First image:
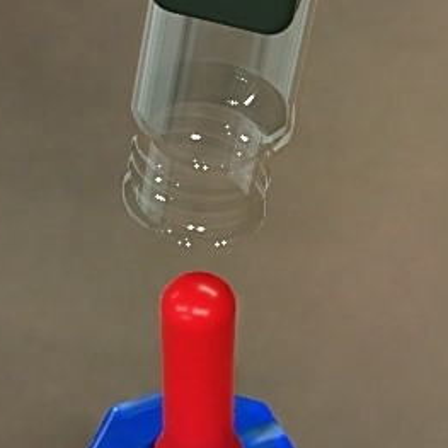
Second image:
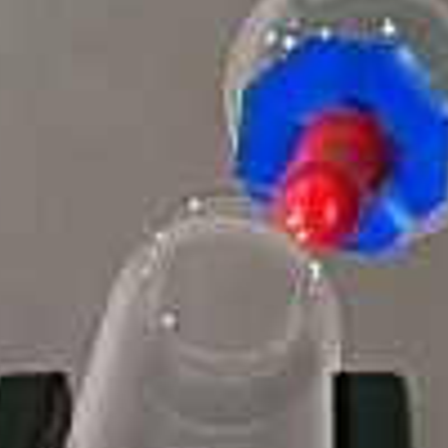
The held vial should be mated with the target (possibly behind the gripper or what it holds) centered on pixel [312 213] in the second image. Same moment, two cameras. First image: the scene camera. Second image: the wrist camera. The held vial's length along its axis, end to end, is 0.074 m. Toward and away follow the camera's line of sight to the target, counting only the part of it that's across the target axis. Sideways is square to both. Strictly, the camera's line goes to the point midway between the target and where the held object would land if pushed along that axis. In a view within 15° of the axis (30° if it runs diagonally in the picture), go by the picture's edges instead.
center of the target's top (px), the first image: (197, 284)
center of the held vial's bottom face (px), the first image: (192, 206)
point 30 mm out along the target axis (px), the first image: (197, 149)
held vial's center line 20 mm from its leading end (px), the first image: (212, 106)
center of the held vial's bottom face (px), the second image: (230, 265)
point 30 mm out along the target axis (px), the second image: (281, 269)
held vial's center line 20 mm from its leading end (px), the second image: (221, 332)
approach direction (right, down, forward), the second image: [0.14, -0.09, 0.99]
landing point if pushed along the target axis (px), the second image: (260, 219)
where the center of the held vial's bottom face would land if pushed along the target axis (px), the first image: (193, 315)
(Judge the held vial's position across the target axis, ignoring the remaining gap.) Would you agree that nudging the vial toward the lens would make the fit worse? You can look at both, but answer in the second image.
No
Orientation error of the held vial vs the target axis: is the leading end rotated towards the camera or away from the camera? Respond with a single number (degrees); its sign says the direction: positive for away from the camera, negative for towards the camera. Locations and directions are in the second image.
-3
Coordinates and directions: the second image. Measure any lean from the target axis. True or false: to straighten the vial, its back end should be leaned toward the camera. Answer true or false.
true
